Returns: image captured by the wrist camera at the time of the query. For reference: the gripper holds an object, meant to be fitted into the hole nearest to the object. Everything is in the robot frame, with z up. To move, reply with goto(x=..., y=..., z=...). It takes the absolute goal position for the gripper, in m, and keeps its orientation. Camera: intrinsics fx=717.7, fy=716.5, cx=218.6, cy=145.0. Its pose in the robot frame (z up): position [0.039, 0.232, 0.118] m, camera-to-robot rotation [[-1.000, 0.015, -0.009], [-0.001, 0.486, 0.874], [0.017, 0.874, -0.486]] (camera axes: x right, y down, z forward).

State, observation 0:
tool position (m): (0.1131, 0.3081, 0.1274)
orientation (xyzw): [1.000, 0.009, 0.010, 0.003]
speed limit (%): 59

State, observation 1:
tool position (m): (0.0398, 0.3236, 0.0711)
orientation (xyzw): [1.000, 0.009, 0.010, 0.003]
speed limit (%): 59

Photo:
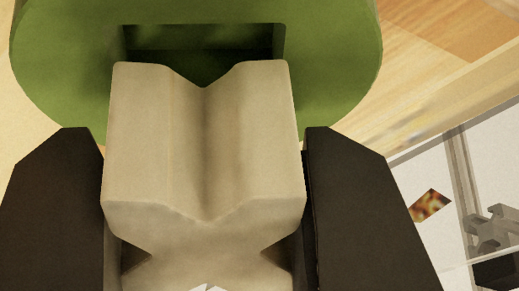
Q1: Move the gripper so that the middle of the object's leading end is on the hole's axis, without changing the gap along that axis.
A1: goto(x=0.0405, y=0.3198, z=0.0711)
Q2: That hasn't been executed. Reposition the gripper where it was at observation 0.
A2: goto(x=0.1131, y=0.3081, z=0.1274)
